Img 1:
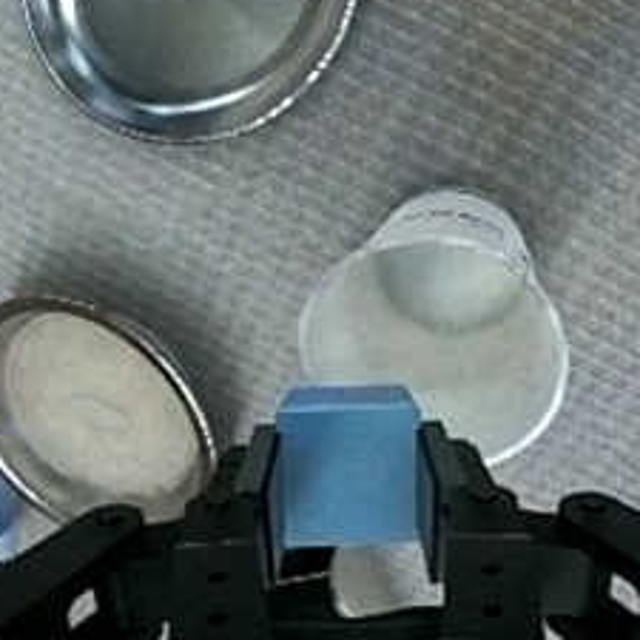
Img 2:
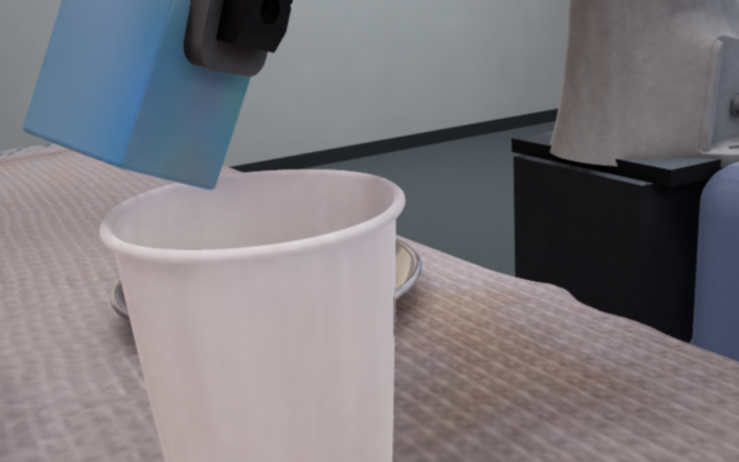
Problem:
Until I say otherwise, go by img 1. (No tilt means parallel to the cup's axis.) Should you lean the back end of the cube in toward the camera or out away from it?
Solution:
away
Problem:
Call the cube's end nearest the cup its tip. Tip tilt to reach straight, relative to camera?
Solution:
25° toward the camera.
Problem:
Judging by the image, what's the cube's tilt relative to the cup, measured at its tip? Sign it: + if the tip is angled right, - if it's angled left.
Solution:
-6°
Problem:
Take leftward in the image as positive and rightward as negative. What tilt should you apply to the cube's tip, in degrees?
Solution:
-6°
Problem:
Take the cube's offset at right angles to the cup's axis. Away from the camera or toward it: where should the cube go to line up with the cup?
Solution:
Toward it
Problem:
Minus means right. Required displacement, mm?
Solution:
-16.3 mm
